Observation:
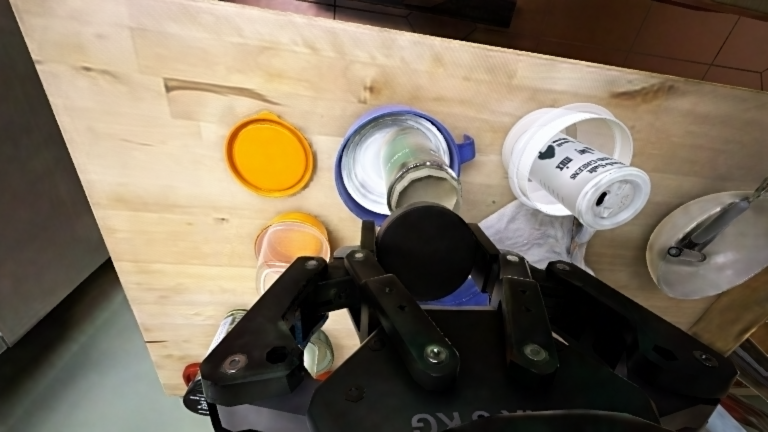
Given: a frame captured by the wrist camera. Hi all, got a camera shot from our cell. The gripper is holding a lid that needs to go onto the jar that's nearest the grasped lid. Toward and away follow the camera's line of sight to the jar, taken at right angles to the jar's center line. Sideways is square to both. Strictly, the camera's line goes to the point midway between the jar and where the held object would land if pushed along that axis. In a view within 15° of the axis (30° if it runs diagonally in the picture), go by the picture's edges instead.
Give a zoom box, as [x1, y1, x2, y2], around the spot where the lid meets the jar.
[290, 110, 510, 330]
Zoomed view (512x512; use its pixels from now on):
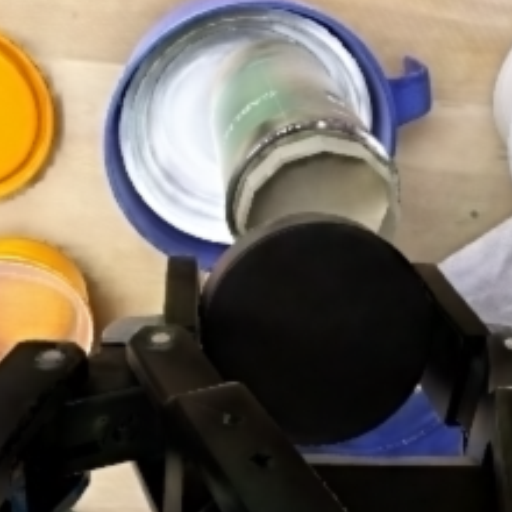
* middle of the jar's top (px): x=320, y=222
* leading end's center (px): x=307, y=320
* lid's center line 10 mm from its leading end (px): x=316, y=334
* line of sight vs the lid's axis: 20 degrees
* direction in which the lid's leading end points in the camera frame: [-0.06, -0.19, 0.98]
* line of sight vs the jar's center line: 31 degrees
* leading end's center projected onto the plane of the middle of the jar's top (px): x=282, y=240

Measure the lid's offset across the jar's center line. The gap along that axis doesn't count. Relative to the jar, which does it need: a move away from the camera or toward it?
toward

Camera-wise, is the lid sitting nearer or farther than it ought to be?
farther

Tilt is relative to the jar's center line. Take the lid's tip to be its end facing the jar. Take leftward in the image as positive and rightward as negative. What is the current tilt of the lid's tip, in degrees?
6°

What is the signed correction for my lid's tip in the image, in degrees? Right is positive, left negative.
6°

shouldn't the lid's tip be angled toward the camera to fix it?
yes

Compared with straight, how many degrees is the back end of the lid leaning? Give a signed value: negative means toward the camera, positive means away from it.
-19°
